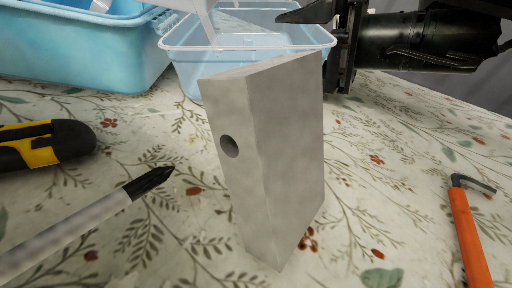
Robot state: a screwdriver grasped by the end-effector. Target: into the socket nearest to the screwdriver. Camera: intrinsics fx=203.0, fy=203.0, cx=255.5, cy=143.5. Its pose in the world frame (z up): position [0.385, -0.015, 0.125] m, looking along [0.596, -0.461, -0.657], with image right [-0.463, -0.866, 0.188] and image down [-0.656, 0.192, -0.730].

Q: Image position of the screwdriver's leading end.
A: (174, 166)
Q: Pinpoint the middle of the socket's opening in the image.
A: (228, 146)
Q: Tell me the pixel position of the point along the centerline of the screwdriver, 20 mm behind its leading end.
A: (104, 208)
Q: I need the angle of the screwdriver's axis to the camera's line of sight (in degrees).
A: 71
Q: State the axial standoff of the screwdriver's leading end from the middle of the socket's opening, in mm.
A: 23.6
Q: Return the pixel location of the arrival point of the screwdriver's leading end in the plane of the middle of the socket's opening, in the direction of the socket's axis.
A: (226, 135)
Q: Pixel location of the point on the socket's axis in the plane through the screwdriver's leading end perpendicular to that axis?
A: (179, 179)
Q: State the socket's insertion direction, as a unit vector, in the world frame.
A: [0.41, -0.91, 0.00]
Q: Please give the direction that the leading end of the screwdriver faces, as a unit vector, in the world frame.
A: [0.40, -0.92, 0.01]
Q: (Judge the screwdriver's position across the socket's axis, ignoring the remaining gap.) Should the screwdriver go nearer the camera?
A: No
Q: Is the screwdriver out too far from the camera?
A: No
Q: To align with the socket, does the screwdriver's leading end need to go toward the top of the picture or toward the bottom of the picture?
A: down
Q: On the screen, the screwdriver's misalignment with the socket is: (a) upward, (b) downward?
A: (a) upward
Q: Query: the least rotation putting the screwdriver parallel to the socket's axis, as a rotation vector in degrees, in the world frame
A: [0, 0, 0]
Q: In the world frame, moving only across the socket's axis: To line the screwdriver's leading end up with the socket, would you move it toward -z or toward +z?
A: -z
